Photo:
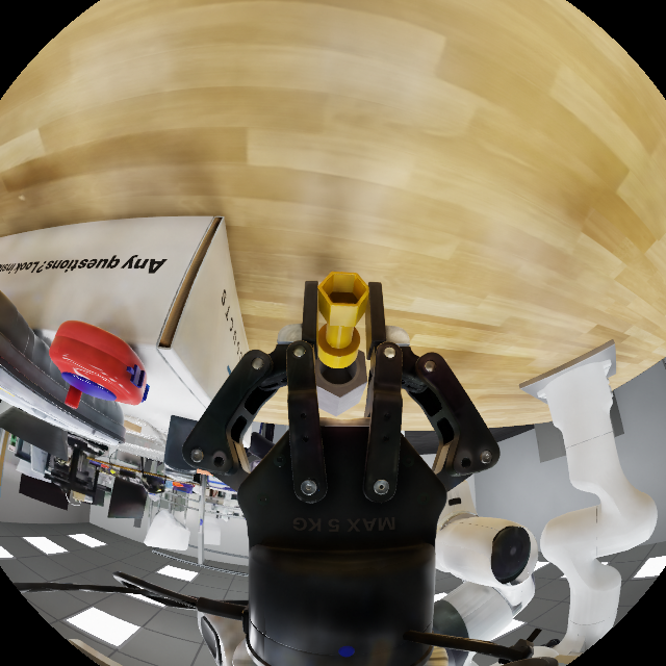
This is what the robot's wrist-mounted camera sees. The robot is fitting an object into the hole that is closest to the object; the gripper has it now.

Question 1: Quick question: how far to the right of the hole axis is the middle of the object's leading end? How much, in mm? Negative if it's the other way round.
-2

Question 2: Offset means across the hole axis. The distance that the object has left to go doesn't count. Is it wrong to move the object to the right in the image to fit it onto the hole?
No
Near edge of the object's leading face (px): (335, 368)
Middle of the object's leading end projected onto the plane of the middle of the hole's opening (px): (335, 367)
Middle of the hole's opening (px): (338, 367)
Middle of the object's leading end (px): (337, 350)
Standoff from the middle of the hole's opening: 28 mm
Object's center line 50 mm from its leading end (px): (342, 306)
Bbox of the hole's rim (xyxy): [319, 350, 356, 384]
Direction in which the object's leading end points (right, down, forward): [-0.04, 0.56, 0.83]
